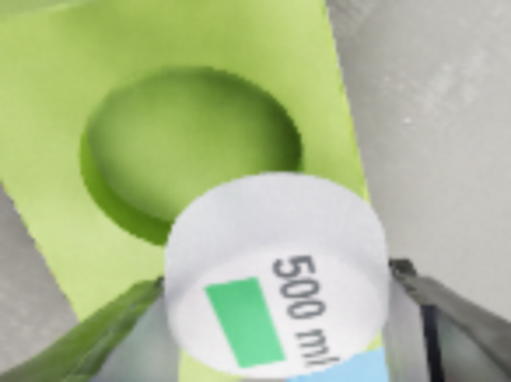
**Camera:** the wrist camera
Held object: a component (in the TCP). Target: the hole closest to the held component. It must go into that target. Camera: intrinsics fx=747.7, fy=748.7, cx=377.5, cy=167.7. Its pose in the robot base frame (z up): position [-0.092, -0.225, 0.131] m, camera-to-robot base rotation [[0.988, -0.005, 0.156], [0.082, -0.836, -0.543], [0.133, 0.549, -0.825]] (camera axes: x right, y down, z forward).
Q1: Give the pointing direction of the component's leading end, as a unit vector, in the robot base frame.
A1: [-0.01, 0.14, -0.99]

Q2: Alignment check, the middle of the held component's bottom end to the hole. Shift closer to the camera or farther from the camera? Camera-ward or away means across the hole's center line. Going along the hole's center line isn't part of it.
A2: Closer

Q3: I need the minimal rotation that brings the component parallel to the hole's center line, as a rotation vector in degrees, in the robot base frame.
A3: [-8, -1, 0]

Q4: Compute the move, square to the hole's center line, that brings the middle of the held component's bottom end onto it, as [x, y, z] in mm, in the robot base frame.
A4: [-13.0, 5.7, 0.0]

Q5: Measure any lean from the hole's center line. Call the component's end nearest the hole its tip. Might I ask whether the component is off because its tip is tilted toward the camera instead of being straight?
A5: Yes

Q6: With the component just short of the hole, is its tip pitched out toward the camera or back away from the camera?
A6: Out toward the camera
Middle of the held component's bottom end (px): (277, 253)
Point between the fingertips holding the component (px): (280, 260)
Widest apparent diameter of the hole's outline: 227 px
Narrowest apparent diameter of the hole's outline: 184 px
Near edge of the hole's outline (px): (195, 66)
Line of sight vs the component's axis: 48°
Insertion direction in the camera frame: [-0.13, -0.55, 0.83]
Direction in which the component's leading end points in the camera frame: [-0.13, -0.66, 0.74]
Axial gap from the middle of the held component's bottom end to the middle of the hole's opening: 15.5 mm
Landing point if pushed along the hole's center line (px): (275, 194)
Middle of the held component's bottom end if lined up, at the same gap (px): (187, 224)
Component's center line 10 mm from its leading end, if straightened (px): (279, 299)
